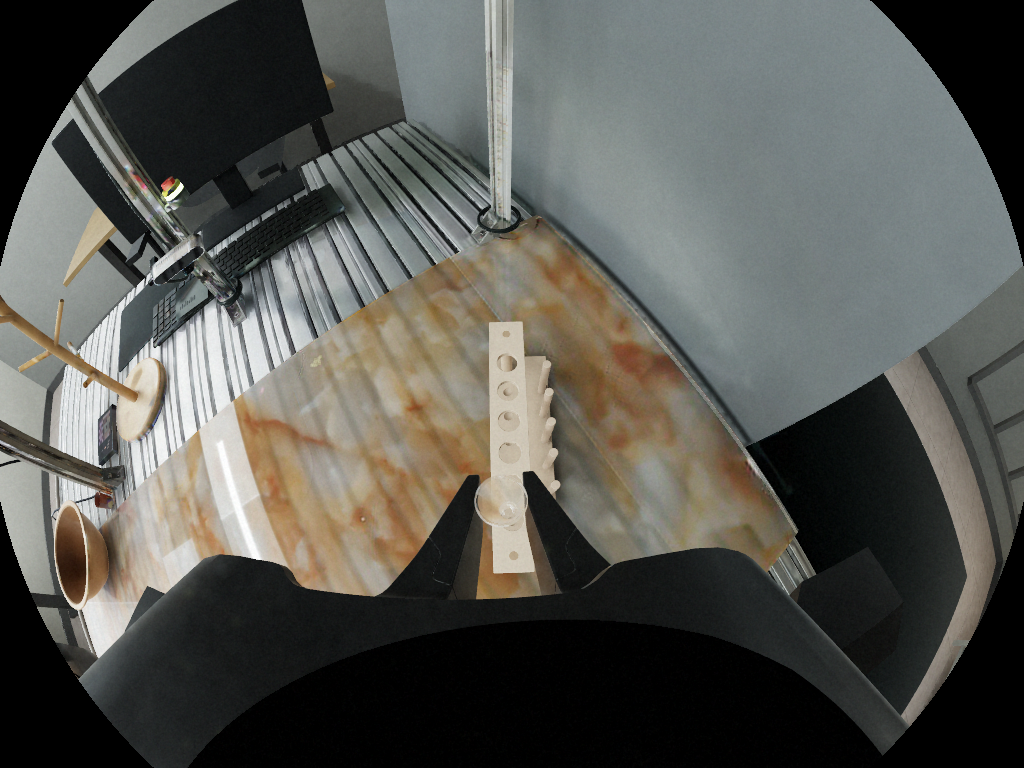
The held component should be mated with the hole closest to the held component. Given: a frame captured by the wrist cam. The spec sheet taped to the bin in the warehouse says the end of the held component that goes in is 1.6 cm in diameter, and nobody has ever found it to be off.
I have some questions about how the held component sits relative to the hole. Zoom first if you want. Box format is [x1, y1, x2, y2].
[450, 450, 550, 550]
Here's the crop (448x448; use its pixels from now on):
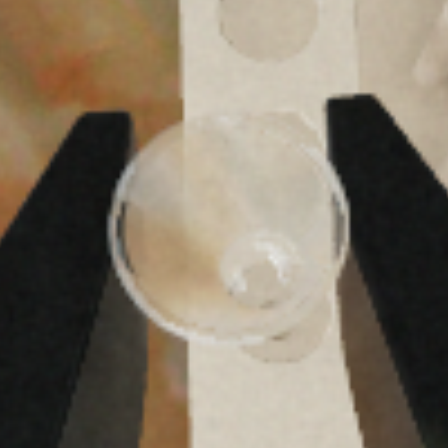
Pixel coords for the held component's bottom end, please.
(262, 270)
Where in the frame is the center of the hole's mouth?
(279, 310)
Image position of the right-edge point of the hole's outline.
(333, 310)
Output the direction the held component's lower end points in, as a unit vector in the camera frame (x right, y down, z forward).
[0.00, 0.36, 0.93]
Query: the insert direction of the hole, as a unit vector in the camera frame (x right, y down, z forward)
[-0.01, 0.39, 0.92]
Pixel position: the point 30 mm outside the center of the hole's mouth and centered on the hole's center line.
(281, 305)
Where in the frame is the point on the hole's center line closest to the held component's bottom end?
(280, 307)
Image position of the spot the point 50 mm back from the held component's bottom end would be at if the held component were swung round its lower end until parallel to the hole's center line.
(261, 252)
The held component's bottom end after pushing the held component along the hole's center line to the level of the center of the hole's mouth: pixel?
(262, 276)
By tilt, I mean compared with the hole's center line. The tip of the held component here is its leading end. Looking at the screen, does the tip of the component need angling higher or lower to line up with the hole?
Lower
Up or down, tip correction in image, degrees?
Down 2°
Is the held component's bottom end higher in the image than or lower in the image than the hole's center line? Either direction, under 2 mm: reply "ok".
Higher
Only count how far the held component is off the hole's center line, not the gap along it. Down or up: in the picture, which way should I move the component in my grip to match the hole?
down
